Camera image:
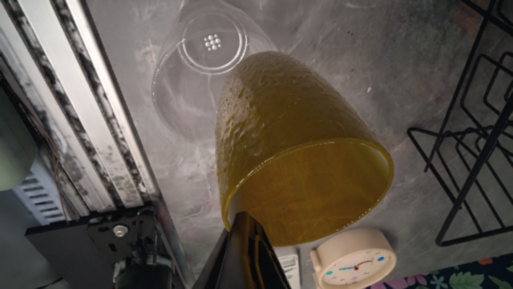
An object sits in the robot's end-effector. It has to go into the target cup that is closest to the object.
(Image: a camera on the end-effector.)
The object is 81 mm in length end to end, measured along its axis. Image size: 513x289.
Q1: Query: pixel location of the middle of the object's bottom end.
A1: (264, 87)
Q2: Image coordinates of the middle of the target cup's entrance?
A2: (223, 96)
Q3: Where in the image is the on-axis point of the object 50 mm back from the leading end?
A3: (288, 149)
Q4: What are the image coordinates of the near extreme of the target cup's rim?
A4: (202, 35)
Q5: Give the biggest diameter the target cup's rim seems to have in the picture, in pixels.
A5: 131 px
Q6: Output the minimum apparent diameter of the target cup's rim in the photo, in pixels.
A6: 113 px
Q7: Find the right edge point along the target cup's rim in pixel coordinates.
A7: (286, 77)
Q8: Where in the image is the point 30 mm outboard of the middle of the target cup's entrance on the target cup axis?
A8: (230, 126)
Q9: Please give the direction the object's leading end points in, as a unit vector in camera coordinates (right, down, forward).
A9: [-0.22, -0.70, 0.68]
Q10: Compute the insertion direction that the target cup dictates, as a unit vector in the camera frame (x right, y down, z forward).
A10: [-0.18, -0.63, 0.75]
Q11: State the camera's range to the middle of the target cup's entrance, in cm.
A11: 19.8 cm
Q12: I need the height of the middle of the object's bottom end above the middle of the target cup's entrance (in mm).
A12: 6.9 mm
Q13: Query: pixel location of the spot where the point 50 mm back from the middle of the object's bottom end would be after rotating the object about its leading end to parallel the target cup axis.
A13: (286, 141)
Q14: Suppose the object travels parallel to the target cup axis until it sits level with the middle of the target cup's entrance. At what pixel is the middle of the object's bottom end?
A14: (262, 81)
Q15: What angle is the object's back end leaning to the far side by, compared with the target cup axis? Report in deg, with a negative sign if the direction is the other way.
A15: 6
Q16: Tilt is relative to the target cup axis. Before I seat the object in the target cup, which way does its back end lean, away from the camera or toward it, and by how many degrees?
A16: Away from the camera, by 6 degrees.
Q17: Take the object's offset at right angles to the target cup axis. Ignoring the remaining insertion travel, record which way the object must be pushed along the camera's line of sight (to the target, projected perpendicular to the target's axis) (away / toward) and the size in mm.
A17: Away, 2.1 mm
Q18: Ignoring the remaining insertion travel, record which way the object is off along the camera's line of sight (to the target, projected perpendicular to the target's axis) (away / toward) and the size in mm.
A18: Toward, 2.1 mm
